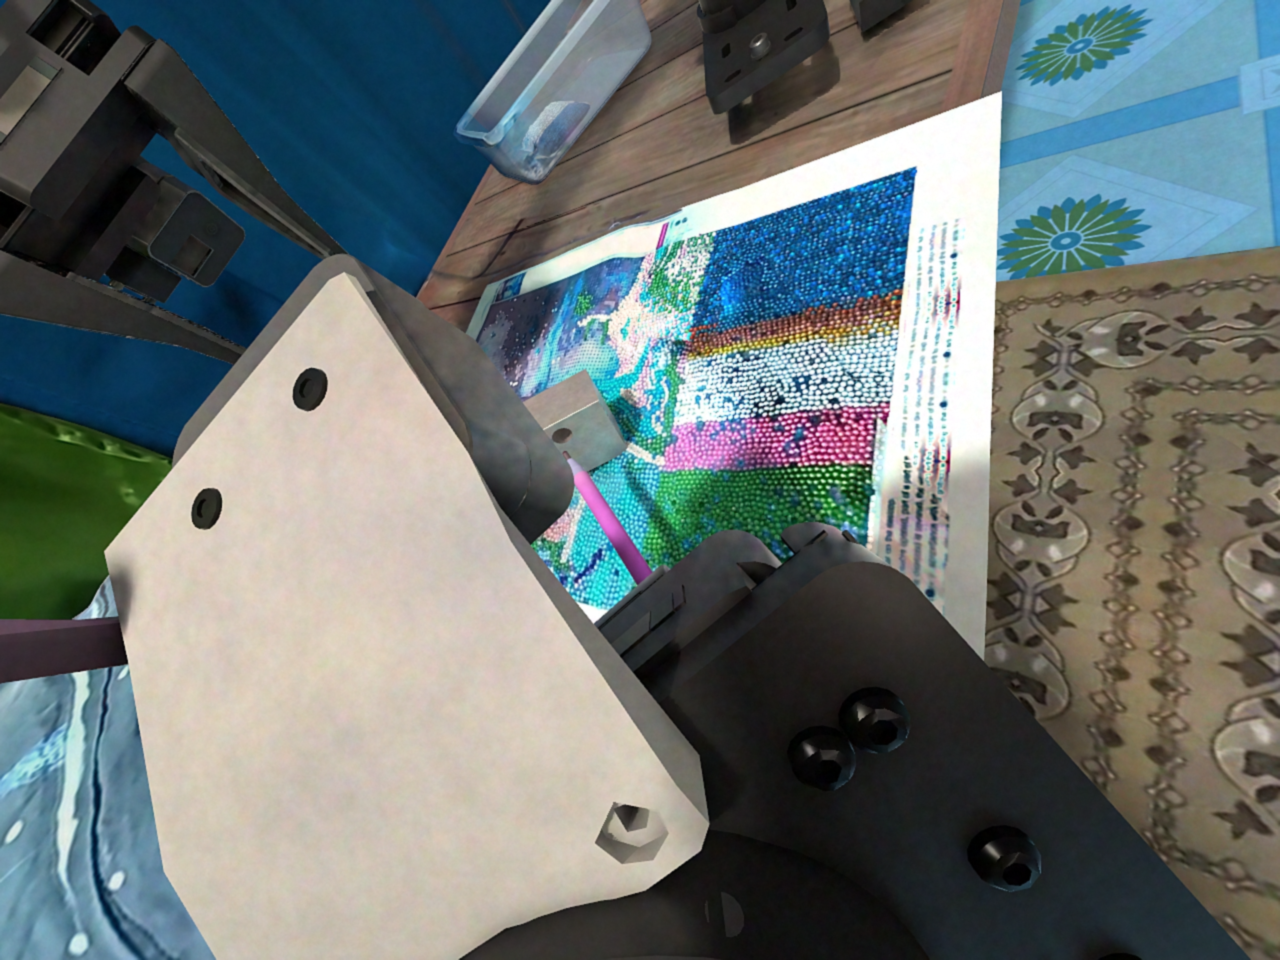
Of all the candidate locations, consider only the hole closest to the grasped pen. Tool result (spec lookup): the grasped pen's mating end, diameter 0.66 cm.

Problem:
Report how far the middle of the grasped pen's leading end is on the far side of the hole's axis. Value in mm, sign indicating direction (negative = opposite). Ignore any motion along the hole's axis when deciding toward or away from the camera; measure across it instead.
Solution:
-8.1
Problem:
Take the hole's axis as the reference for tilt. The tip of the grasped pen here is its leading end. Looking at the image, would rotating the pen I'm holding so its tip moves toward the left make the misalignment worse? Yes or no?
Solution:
Yes
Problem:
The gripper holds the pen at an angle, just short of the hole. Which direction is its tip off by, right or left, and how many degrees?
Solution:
Left, 11 degrees
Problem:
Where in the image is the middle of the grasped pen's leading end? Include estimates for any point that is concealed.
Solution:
(564, 452)
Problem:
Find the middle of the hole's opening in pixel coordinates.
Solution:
(562, 435)
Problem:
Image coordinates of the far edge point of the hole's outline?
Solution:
(564, 442)
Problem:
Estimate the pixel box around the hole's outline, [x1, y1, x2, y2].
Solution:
[551, 428, 572, 443]
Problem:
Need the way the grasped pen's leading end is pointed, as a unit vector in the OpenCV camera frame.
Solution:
[-0.50, -0.67, 0.55]
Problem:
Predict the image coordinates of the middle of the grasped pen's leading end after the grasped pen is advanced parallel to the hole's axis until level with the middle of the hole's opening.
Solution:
(555, 424)
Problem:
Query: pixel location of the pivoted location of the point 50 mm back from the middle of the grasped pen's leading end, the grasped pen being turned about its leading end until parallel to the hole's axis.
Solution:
(593, 545)
